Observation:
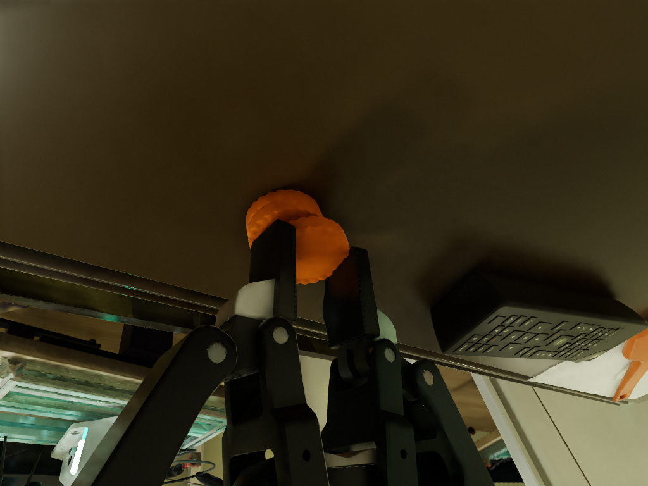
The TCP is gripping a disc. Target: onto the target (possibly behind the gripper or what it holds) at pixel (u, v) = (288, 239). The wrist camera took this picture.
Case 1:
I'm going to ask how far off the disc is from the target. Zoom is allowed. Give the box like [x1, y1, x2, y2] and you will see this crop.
[220, 180, 390, 350]
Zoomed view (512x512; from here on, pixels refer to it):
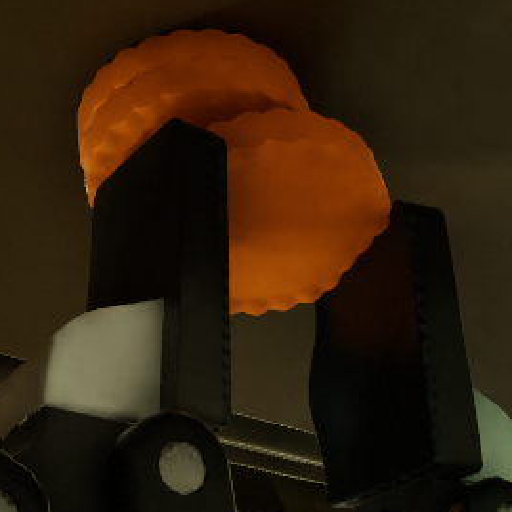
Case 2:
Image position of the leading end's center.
[261, 199]
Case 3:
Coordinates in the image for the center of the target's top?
[207, 179]
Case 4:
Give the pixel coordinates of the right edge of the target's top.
[324, 155]
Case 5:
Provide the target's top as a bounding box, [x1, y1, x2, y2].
[86, 89, 323, 258]
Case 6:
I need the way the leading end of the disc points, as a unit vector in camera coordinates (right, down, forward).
[-0.22, -0.68, 0.70]
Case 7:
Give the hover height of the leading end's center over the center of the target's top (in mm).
3.8
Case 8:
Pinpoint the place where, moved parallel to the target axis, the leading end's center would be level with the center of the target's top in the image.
[257, 179]
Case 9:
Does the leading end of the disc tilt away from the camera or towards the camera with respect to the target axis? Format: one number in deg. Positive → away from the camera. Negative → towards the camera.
+2
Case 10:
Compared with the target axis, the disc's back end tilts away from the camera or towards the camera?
towards
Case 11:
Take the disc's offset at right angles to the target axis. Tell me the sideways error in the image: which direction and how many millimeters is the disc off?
Right, 6.6 mm
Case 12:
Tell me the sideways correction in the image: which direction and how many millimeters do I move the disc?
Left, 6.6 mm
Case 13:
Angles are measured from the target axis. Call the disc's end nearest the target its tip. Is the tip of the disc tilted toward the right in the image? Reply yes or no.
no
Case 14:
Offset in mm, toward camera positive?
-1.9 mm
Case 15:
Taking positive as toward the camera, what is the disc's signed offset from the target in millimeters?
-1.9 mm
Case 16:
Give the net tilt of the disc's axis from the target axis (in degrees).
3
